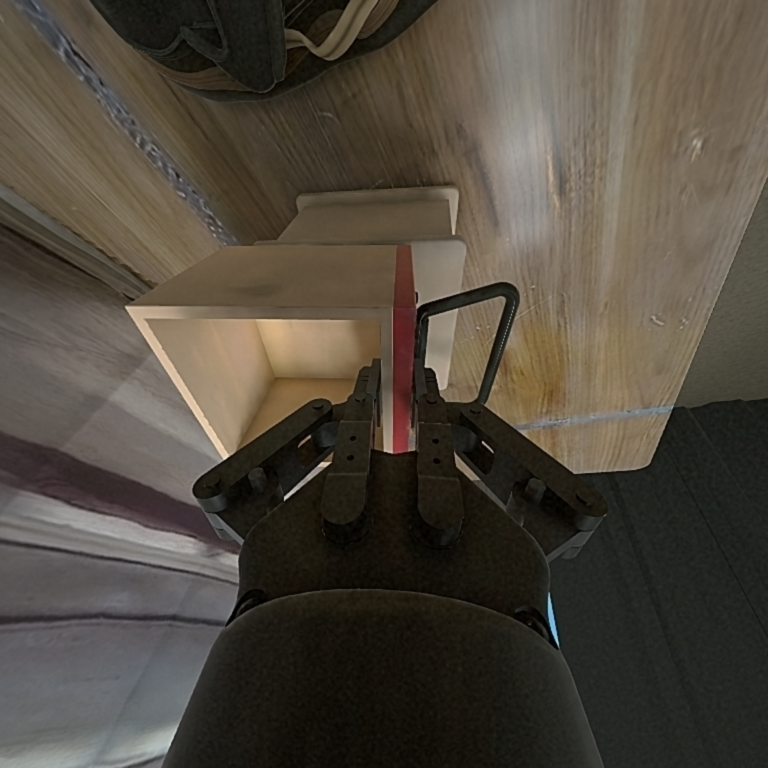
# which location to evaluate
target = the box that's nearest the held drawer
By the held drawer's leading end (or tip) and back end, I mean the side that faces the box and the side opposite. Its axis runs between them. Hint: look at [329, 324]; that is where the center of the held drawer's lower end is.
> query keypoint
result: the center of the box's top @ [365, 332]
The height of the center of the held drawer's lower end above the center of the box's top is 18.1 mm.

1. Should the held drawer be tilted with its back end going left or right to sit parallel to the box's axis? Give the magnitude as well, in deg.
Left, 1°
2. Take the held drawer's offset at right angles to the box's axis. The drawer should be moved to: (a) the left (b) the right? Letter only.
b
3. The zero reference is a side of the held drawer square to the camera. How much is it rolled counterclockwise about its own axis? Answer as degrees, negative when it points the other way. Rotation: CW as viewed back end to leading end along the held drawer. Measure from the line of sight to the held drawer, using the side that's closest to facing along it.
+27
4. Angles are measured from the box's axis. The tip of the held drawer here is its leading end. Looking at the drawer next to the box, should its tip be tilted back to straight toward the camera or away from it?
Its tip should be tilted back toward the camera.
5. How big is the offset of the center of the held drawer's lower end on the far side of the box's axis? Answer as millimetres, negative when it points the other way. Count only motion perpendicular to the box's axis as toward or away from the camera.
-11.2
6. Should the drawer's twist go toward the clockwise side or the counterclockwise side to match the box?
counterclockwise
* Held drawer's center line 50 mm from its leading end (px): [313, 363]
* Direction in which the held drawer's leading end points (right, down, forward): [0.05, -0.65, 0.76]
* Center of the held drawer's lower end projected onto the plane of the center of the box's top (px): [334, 310]
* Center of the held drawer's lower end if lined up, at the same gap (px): [361, 346]
